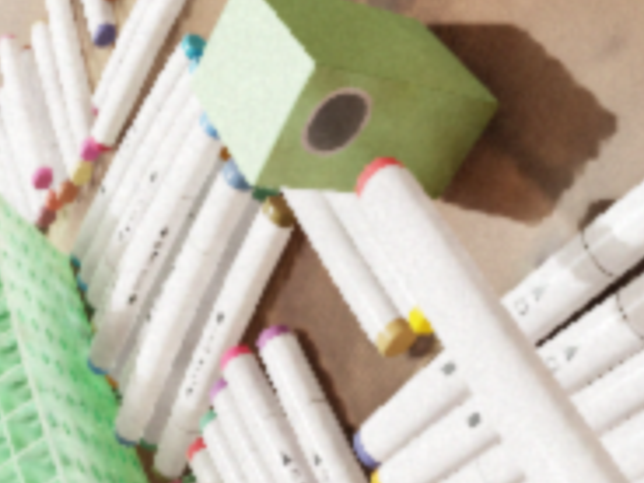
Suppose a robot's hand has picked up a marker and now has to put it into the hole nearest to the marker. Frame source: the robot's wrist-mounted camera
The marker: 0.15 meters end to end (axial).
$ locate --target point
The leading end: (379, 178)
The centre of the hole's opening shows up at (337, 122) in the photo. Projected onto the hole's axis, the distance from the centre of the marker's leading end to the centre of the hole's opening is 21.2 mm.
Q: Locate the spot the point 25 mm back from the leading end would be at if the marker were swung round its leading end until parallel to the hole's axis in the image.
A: (426, 239)
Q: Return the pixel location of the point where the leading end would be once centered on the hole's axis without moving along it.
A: (372, 168)
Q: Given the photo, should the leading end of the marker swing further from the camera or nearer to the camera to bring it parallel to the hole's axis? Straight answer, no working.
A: Nearer
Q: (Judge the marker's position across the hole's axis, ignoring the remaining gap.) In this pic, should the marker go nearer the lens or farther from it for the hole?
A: Nearer
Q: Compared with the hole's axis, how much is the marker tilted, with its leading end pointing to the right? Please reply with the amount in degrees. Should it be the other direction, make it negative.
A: +3
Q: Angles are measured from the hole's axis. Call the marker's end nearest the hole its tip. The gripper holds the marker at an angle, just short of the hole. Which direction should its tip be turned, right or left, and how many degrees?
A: Left, 3 degrees
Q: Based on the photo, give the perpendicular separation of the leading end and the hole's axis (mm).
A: 5 mm
